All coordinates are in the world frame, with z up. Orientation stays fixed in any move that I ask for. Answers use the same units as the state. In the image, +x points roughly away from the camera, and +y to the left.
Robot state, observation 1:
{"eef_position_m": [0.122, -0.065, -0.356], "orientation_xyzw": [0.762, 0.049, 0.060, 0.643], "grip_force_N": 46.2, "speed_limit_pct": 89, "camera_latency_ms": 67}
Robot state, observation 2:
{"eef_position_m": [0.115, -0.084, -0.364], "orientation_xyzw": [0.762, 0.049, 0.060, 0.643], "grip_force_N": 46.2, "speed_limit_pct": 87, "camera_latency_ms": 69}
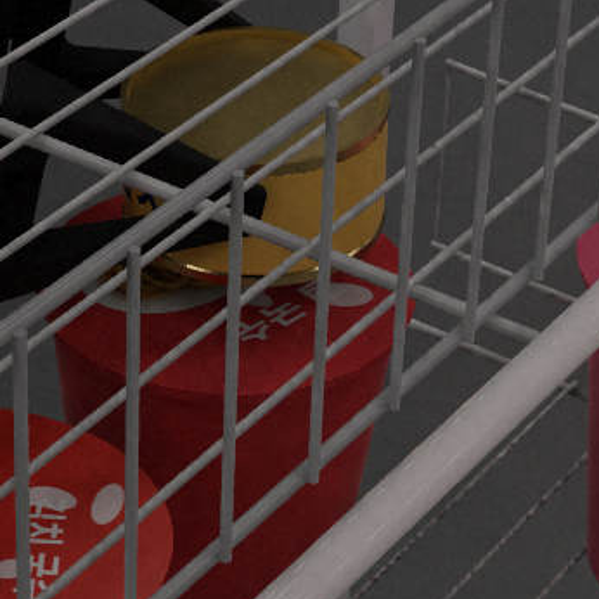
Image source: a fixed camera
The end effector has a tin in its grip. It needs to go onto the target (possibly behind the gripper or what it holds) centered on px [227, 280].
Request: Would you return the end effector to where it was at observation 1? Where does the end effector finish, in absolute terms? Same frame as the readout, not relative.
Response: [0.122, -0.065, -0.356]
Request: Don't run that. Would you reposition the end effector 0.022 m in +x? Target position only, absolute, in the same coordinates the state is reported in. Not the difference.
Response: [0.137, -0.084, -0.364]
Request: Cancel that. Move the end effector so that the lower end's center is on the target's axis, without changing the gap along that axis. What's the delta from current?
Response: [-0.001, 0.007, 0.000]
